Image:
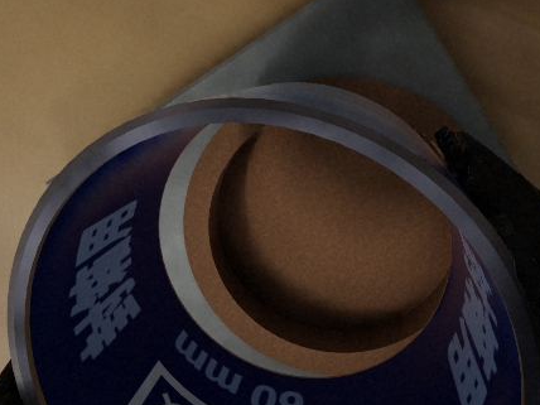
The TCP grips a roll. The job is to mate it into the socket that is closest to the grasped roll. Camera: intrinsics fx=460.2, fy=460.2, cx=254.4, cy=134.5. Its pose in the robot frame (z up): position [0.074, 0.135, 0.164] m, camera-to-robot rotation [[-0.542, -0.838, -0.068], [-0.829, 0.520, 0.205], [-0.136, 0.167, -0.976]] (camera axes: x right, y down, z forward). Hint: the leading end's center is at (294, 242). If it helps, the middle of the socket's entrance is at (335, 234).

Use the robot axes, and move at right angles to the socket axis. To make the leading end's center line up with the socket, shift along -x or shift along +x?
-x
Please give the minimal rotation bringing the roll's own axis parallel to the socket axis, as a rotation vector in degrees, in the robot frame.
[4, -4, 0]
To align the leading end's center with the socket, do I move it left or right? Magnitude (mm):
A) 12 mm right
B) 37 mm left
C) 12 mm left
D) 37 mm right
A
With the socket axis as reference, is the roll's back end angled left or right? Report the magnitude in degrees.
Left, 5.4 degrees
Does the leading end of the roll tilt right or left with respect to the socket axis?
Right
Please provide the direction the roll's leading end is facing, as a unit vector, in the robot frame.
[-0.06, -0.07, -1.00]
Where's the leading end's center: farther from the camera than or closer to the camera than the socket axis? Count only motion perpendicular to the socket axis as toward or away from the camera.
Closer
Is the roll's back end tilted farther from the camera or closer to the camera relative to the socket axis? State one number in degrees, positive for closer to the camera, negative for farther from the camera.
1.0
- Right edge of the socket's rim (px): (472, 239)
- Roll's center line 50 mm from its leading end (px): (248, 361)
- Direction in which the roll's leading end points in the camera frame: [0.23, -0.15, 0.96]
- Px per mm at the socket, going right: 3.1
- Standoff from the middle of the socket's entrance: 31 mm
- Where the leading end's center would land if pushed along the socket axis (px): (299, 205)
